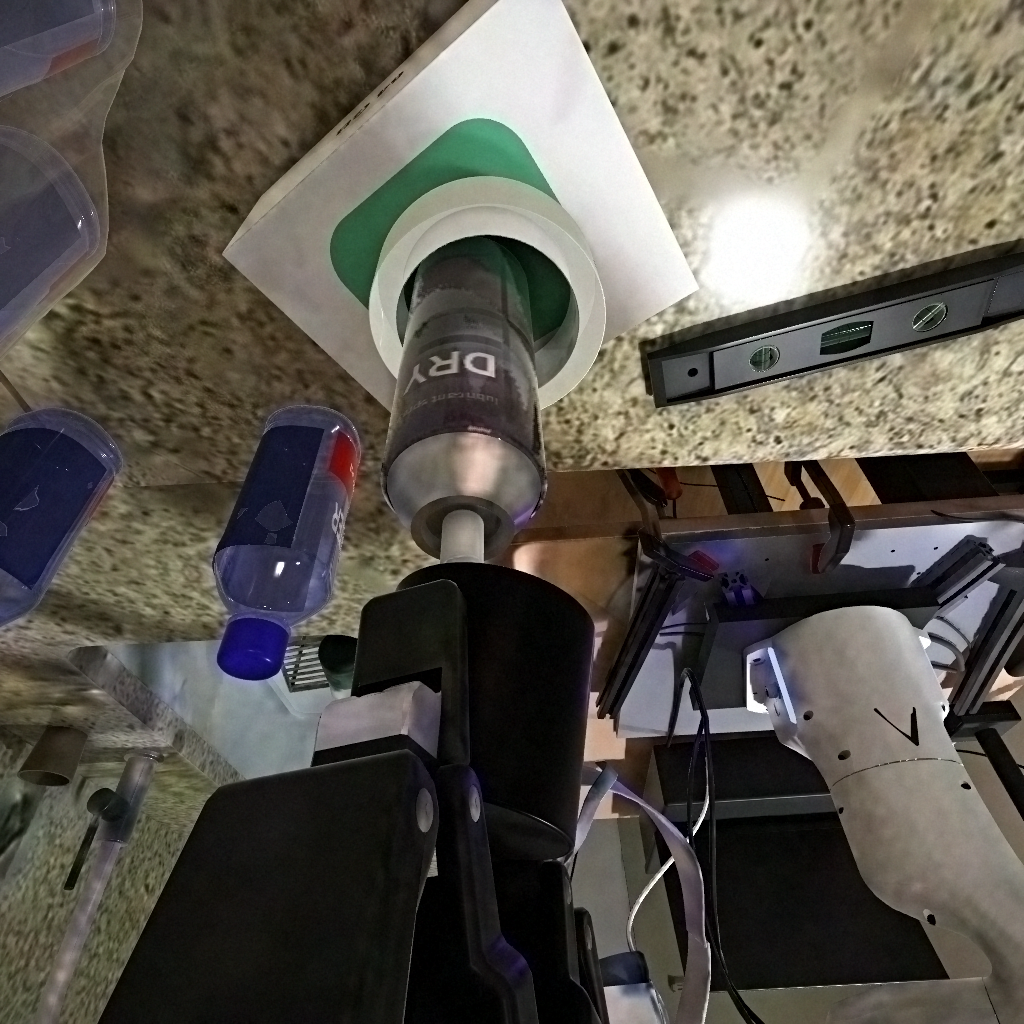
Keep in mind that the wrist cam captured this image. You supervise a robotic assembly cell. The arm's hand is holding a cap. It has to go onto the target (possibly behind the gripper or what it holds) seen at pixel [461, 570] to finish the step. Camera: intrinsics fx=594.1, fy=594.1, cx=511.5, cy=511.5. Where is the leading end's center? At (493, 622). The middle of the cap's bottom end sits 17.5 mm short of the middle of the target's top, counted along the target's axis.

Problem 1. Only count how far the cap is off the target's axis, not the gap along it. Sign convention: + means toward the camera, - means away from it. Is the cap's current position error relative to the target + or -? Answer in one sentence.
The error is +.
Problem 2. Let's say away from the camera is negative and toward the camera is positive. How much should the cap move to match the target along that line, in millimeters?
-1.8 mm
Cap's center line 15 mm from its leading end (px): (480, 677)
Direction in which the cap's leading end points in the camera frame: [0.18, -0.75, 0.64]
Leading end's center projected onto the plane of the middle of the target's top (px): (492, 566)
